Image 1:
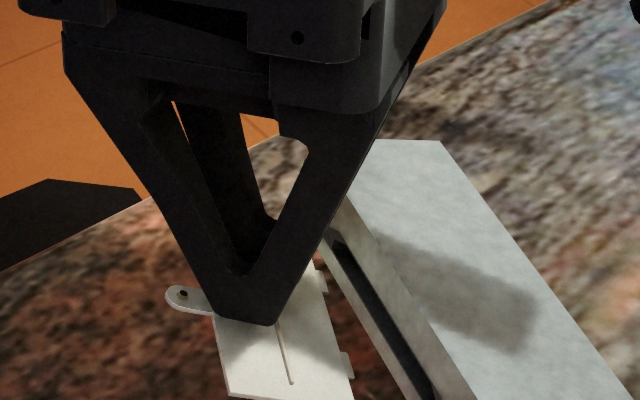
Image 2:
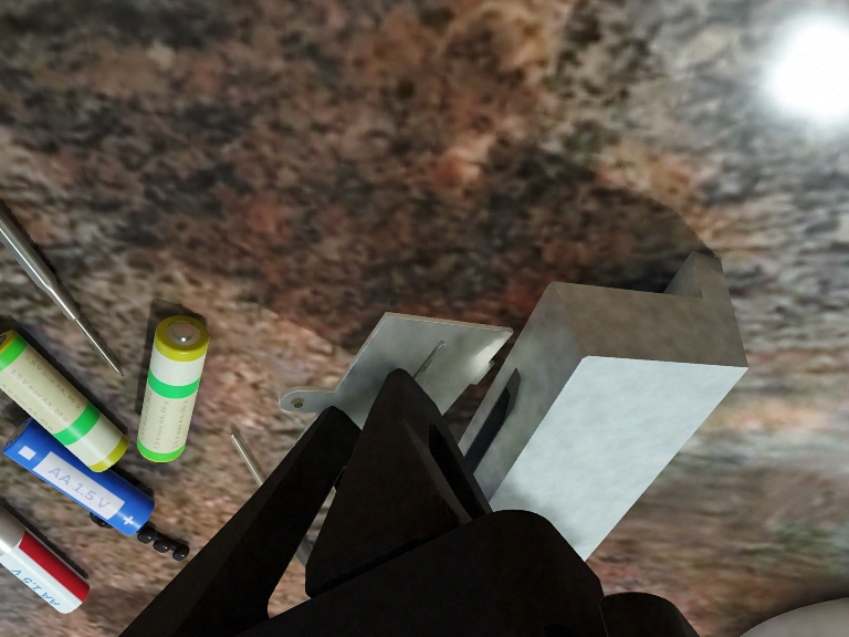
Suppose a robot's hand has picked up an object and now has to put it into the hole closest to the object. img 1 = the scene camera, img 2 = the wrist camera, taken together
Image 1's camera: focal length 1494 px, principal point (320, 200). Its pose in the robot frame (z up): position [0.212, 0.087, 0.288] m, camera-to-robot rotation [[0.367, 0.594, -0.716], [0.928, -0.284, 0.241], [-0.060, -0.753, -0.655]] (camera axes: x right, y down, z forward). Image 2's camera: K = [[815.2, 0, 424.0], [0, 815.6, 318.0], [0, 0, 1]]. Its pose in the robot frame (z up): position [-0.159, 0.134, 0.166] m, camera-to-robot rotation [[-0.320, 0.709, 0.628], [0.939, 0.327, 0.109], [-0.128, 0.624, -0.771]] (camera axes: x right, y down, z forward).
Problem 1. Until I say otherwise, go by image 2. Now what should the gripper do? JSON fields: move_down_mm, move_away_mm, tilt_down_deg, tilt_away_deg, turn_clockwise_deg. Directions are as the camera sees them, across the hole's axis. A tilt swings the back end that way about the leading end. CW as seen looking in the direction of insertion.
{"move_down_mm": 15.9, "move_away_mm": 2.4, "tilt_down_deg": 0, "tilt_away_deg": 10, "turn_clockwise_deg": -4}
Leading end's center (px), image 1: (337, 323)
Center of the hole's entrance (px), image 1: (382, 319)
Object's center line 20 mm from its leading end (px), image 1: (261, 310)
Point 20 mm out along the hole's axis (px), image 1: (305, 321)
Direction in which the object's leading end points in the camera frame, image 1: [0.90, 0.18, 0.40]
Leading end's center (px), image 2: (454, 409)
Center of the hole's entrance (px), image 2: (461, 477)
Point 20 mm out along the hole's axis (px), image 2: (381, 477)
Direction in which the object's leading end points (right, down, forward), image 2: [0.84, 0.11, 0.54]
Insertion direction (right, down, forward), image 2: [0.92, 0.08, 0.38]
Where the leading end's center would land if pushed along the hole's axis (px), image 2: (466, 409)
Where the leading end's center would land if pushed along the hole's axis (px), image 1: (349, 322)
